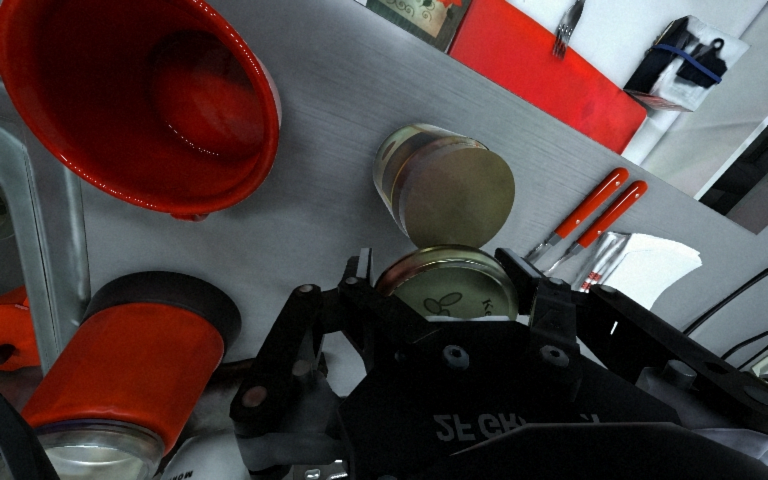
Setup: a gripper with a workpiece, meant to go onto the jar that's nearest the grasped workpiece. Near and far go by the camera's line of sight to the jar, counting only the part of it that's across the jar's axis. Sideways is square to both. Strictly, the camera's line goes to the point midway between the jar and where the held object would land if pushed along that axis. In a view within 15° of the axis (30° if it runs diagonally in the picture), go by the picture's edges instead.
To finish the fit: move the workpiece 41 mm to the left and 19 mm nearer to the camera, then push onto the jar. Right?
Not yet. That move goes the wrong way. Swing the workpiece's rear end 8° to the right and 8° further from the camera, pivoting on its leading end. Move the workpiece 41 mm to the right and 19 mm nearer to the camera. Then push it straight on.
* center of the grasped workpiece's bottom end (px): (440, 304)
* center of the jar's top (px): (461, 208)
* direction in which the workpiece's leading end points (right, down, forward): [-0.02, -0.48, 0.87]
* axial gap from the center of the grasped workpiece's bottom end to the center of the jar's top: 31 mm
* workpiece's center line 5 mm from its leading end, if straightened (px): (444, 311)
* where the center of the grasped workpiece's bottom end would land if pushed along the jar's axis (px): (420, 270)
